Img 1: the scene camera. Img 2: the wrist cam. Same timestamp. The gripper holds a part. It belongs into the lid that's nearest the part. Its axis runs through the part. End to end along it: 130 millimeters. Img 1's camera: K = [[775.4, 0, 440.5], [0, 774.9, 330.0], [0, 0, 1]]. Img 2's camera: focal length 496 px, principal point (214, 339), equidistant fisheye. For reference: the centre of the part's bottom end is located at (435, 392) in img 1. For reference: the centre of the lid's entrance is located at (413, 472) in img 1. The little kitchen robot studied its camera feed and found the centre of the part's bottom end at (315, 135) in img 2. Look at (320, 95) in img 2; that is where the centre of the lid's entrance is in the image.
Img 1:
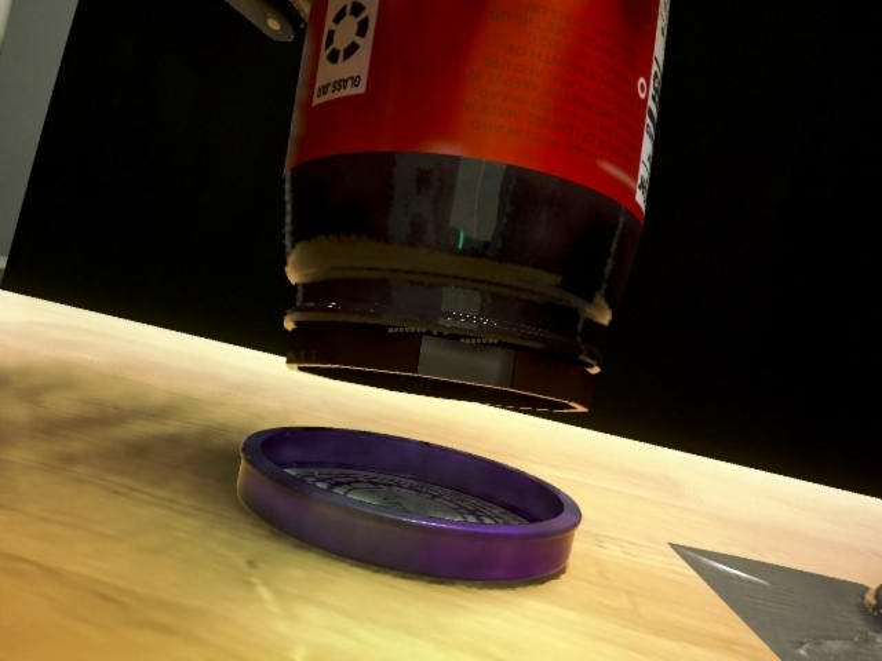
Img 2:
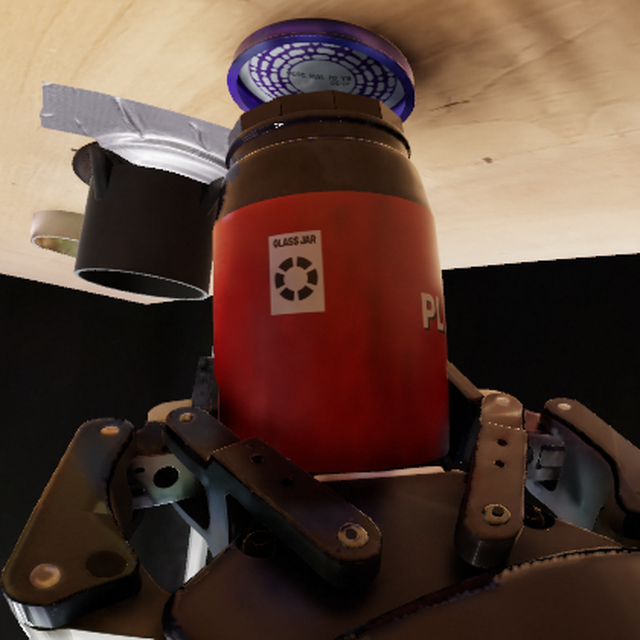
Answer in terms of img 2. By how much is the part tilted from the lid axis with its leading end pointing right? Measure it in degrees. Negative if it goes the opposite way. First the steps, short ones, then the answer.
Leading end at (315, 135)
50 mm back along its center line: (326, 276)
If it were straight, that would be at (300, 275)
The difference has a component of 26.6 px right
At about 3.17 px/mm, that's 26.6 / 3.17 = 8.4 mm
Its back end leans asin(8.4 / 50) = 10° that way, so its leading end points left
=> -10
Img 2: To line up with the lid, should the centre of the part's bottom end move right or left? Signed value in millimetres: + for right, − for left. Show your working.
Leading end at (315, 135), lid at (320, 95)
Gap along the axis ≈ 16.3 mm
Pushed straight in, it lands at (319, 96)
Its miss has a component of 1.0 px left
Scale that way ≈ 2.84 px/mm
Offset = 1.0 / 2.84 = 0.4 mm
=> 0.4
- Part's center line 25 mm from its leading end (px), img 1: (453, 268)
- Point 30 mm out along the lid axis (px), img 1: (446, 323)
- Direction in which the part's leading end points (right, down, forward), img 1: [-0.14, 0.98, -0.12]
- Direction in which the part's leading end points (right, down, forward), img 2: [-0.02, -1.00, 0.09]
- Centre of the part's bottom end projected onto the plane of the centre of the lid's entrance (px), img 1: (417, 473)
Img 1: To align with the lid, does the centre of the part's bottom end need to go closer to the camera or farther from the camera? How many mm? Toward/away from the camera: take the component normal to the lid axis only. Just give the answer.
0.1 mm closer
